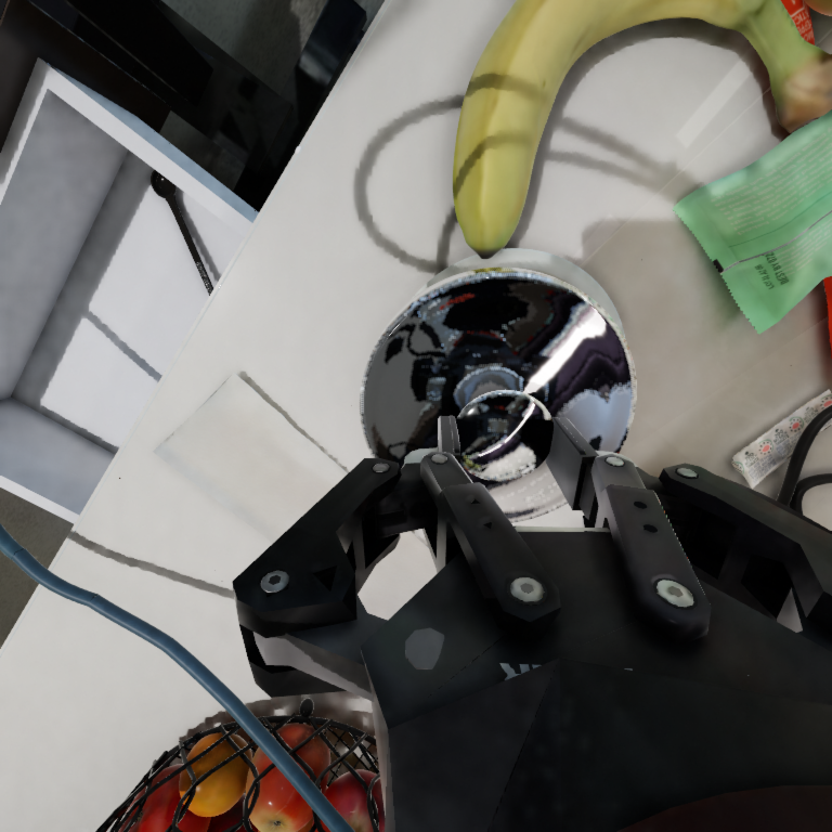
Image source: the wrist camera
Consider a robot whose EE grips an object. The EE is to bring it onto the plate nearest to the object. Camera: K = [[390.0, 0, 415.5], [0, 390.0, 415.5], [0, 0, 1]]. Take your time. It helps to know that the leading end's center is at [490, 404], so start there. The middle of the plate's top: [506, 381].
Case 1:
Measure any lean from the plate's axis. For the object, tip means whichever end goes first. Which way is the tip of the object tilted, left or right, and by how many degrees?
Right, 5 degrees
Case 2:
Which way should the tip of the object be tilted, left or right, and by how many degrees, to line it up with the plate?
Left, 5 degrees
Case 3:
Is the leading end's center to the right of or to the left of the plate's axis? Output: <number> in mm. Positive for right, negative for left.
-19.2
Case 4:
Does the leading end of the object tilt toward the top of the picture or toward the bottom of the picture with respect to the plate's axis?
up
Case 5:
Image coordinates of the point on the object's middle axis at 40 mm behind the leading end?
[503, 440]
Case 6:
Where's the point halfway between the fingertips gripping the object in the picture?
[499, 436]
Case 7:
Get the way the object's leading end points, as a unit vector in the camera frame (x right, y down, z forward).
[0.04, -0.40, 0.91]
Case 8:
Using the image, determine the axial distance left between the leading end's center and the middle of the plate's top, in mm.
41.8 mm
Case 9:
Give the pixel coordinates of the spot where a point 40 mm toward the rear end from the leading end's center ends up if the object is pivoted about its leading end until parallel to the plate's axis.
[512, 435]
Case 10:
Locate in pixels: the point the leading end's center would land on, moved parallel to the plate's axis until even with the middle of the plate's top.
[475, 382]
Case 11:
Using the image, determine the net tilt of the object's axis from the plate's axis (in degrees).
6°
